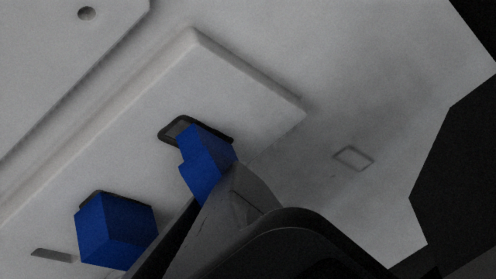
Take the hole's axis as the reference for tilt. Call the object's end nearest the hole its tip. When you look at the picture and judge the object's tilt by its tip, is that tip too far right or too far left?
The tip is too far left.
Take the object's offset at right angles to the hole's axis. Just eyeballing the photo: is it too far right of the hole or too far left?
It's too far right.
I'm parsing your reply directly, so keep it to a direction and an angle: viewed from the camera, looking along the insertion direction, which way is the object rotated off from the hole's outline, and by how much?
clockwise 4.8°
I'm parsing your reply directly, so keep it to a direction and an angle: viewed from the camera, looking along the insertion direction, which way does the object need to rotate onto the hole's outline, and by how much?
counterclockwise 4.8°
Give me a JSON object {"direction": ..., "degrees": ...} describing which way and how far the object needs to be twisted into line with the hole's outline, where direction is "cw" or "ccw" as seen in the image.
{"direction": "ccw", "degrees": 4.8}
